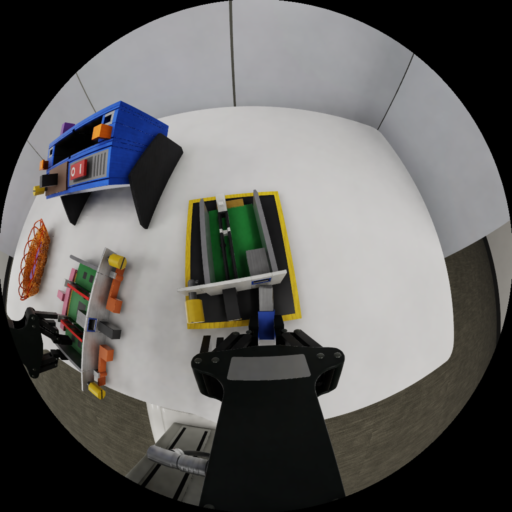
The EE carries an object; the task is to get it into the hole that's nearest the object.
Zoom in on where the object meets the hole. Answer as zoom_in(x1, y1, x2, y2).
zoom_in(220, 260, 320, 360)
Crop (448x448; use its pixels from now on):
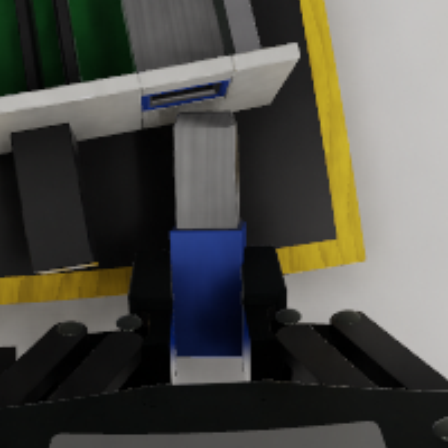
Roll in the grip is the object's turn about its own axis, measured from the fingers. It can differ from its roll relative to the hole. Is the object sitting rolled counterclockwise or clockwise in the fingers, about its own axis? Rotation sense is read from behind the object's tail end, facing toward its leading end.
counterclockwise
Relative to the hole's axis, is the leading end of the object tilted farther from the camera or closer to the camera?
closer
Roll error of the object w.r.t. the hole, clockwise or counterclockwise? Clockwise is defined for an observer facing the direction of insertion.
counterclockwise
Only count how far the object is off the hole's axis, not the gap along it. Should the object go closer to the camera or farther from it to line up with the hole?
Closer
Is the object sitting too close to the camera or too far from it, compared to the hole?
Too far
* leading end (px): [205, 111]
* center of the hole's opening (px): [185, 96]
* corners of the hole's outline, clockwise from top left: [150, 96], [221, 83], [217, 96], [150, 108]
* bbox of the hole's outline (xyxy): [150, 83, 221, 108]
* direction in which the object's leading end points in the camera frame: [-0.03, -0.99, 0.15]
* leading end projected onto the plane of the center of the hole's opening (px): [202, 99]
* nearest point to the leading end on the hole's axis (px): [187, 108]
